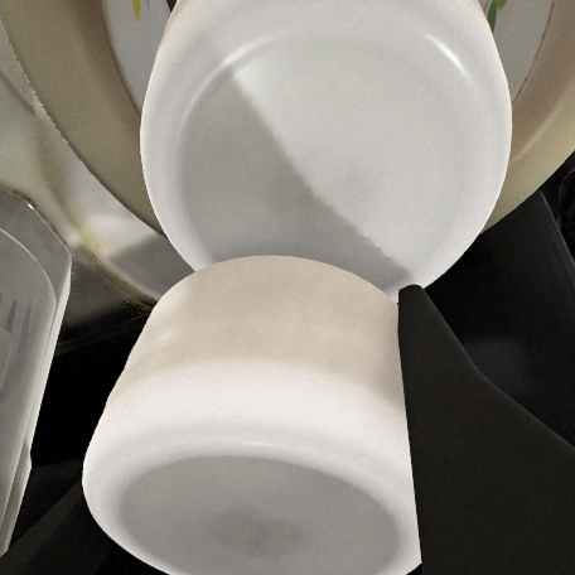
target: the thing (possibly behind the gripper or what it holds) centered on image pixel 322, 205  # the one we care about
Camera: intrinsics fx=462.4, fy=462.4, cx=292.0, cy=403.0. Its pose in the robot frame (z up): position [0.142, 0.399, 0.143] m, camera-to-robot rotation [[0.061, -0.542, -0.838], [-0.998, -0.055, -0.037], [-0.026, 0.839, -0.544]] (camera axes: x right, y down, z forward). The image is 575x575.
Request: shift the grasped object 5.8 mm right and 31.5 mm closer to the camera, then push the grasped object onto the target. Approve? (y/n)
No. Tilt the grasped object's tail end 4 degrees right and 10 degrees farther from the camera, pivoting on its leading end. Then make that move, and slide it straight on.

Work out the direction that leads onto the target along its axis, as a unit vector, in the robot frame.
[0.00, 0.00, -1.00]

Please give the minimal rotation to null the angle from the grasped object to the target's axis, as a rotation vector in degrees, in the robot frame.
[5, -9, 0]

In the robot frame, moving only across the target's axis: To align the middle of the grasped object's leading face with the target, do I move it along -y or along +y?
-y

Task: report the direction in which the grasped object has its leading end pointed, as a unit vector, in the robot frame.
[-0.16, -0.08, -0.98]

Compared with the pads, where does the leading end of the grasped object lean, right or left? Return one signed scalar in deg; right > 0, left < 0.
1
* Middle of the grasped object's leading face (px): [282, 383]
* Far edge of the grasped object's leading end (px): [281, 465]
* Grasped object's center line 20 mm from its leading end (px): [268, 470]
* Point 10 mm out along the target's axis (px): [322, 251]
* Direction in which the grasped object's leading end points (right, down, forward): [0.09, -0.73, 0.68]
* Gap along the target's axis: 9.3 mm
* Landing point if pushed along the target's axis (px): [284, 346]
